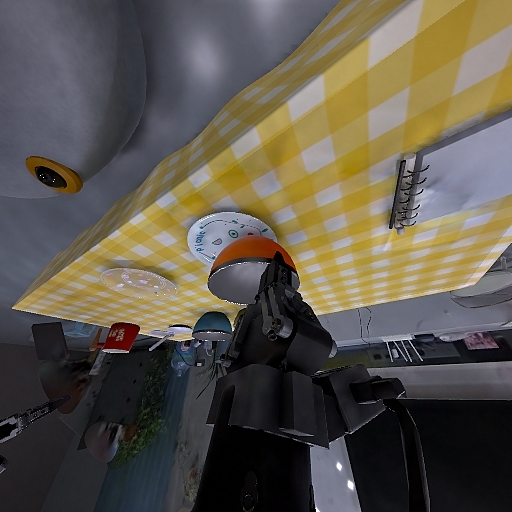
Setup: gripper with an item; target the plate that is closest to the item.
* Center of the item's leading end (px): (253, 249)
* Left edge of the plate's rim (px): (193, 246)
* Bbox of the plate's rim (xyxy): [192, 217, 272, 269]
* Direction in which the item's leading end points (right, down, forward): [-0.02, -0.79, 0.61]
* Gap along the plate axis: 3.3 mm
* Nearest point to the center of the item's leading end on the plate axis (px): (233, 249)
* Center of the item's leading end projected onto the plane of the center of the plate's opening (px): (253, 248)
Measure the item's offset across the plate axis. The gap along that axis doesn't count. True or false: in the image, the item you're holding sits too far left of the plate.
False
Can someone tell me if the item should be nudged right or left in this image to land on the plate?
It should be nudged left.
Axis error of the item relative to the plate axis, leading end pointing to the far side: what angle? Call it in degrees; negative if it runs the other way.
0
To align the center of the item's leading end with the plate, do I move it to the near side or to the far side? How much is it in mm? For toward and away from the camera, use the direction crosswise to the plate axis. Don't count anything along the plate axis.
Can't tell exactly from this view: probably between 3.0 mm to the near side and 8.0 mm to the far side. A closer look or another angle would help.
